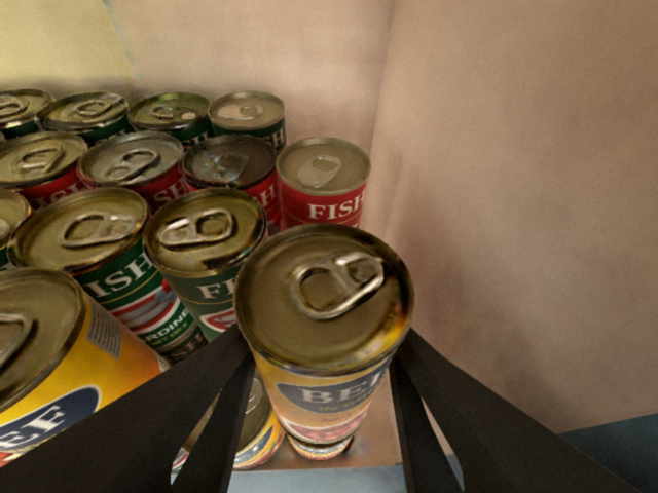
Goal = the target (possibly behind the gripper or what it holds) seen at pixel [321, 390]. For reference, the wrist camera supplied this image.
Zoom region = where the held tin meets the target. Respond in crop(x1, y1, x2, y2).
crop(160, 183, 470, 493)
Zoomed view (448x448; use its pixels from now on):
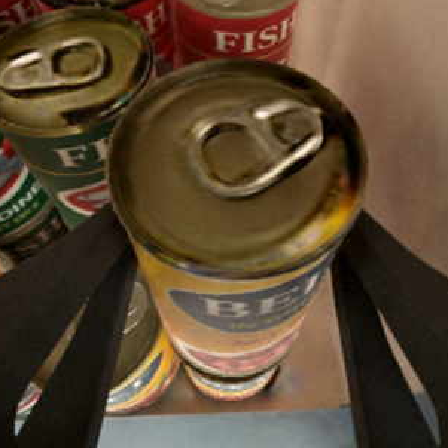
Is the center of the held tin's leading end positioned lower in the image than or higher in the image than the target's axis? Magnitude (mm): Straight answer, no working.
0 mm
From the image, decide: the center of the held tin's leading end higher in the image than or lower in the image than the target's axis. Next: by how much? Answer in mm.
0 mm
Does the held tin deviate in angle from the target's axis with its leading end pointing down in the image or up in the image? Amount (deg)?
down, 3°
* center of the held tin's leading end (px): [233, 288]
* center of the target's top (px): [232, 299]
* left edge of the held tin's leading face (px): [158, 287]
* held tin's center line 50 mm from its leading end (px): [235, 224]
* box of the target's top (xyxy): [162, 231, 301, 383]
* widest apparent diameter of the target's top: 153 px
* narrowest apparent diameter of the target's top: 139 px
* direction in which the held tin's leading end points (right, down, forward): [-0.03, 0.68, 0.73]
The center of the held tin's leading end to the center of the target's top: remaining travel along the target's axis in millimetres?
Hard to tell from nearly end-on: probably 7 to 26 mm. A side view would settle it.
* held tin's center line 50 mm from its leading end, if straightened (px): [235, 234]
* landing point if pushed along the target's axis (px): [233, 299]
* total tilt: 3°
